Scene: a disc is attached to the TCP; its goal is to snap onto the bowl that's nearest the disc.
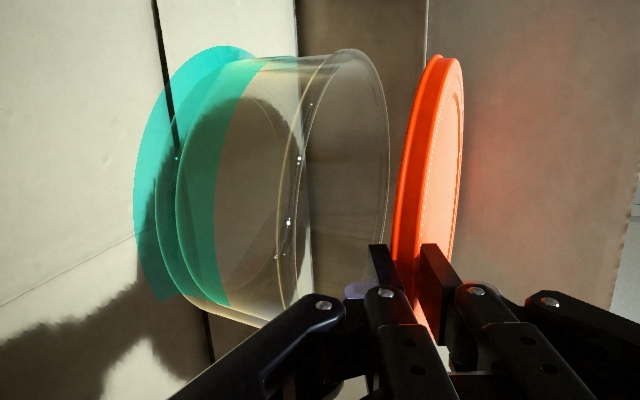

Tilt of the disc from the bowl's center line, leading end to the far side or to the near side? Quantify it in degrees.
0°

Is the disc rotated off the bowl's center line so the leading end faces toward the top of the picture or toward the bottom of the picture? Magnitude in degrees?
0°

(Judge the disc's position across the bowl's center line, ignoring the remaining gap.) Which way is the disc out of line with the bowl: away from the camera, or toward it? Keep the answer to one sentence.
It is out of line away from the camera.

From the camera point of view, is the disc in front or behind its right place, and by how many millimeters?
Behind, 19.8 mm

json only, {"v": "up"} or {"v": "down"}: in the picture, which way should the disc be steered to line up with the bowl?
{"v": "up"}

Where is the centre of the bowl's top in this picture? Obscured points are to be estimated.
(355, 202)

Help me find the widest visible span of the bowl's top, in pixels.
303 px

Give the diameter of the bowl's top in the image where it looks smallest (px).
94 px

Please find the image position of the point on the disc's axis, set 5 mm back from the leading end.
(435, 215)

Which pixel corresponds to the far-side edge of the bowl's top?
(387, 206)

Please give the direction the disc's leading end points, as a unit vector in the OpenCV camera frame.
[-0.92, -0.11, 0.37]

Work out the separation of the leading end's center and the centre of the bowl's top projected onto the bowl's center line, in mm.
33.1 mm

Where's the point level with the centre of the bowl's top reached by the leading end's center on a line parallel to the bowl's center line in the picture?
(365, 207)

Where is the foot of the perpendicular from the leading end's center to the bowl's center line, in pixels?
(420, 209)
